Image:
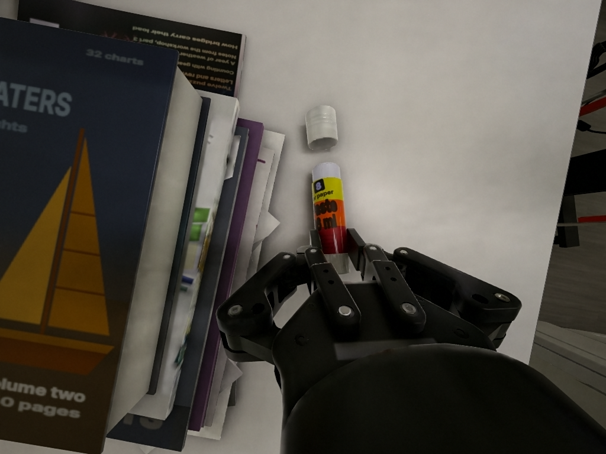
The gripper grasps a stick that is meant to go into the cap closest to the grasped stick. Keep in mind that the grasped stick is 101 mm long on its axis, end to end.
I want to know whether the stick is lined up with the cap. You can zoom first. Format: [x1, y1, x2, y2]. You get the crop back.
[220, 120, 380, 280]
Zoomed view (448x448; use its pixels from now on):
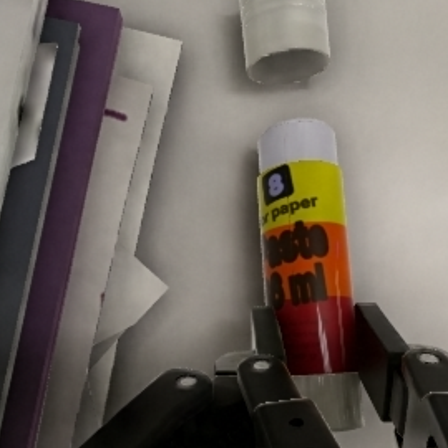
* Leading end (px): (295, 133)
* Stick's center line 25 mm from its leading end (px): (301, 202)
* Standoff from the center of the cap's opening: 23 mm
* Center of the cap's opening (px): (288, 67)
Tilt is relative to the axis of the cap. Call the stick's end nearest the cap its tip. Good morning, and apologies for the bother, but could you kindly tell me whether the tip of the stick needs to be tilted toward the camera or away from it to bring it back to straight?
Toward
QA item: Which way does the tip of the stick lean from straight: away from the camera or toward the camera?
The tip leans 8° away from the camera.
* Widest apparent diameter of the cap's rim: 79 px
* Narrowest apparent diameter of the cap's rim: 32 px
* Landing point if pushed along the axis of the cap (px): (289, 69)
